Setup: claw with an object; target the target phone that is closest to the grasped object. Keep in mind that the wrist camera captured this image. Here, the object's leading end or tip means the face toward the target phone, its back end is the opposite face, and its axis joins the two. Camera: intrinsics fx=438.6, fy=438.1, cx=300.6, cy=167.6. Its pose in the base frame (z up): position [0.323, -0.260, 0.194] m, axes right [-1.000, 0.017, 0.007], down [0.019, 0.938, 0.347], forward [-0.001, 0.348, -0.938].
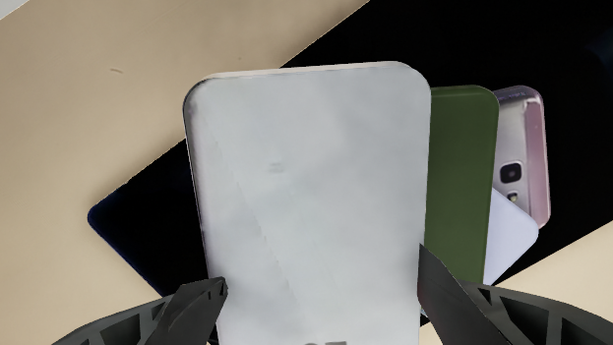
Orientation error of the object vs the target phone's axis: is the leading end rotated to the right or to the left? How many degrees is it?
0°
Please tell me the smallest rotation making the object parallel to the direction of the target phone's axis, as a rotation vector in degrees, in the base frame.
[1, 1, 0]
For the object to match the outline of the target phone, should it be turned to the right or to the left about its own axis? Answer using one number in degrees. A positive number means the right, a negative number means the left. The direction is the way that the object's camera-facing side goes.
0
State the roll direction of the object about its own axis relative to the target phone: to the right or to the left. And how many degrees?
0°
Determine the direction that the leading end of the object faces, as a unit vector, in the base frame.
[0.01, -0.02, -1.00]
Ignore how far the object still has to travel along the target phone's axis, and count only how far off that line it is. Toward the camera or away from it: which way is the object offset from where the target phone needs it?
Toward
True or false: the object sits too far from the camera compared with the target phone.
False
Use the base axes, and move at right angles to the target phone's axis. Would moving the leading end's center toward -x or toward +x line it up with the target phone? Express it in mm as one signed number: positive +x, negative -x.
-40.0
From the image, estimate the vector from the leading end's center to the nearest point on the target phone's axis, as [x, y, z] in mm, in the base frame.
[-40.0, 8.9, 0.0]
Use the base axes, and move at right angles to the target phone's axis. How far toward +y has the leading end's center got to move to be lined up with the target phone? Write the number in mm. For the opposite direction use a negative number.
8.9
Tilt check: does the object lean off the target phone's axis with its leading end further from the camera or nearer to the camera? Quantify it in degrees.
1° nearer
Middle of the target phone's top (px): (410, 213)
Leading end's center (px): (314, 261)
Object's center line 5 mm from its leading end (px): (315, 271)
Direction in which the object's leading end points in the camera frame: [-0.02, -0.37, 0.93]
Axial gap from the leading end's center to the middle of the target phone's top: 47.7 mm
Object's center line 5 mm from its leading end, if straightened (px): (315, 271)
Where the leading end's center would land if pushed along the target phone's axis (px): (310, 195)
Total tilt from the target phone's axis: 1°
